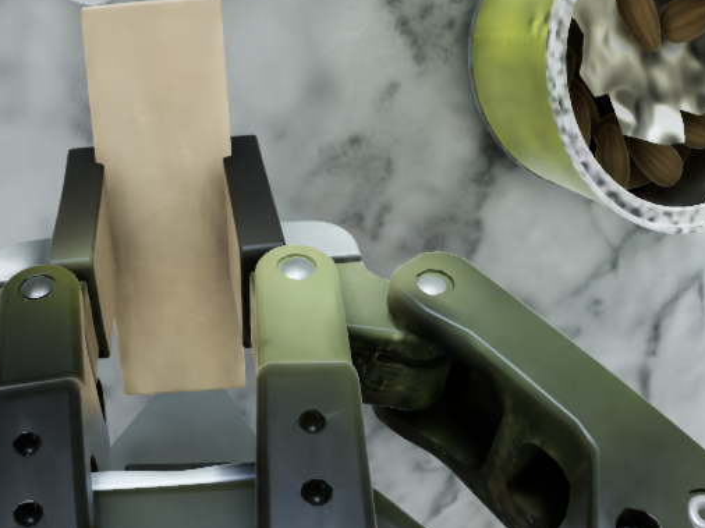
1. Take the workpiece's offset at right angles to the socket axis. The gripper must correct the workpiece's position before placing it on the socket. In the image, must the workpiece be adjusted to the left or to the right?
To the left
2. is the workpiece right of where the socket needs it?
yes
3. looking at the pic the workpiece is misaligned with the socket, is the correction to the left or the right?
to the left
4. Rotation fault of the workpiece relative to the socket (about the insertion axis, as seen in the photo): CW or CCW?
CCW
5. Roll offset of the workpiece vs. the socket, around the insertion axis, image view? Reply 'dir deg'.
ccw 3
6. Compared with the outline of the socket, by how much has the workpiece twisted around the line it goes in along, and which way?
Anticlockwise, 3°.
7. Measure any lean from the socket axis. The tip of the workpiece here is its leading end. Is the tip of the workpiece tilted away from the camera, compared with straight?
Yes
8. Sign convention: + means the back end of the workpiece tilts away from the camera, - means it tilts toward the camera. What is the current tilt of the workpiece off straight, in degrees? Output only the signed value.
-3
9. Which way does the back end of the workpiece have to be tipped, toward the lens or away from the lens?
Away from the lens
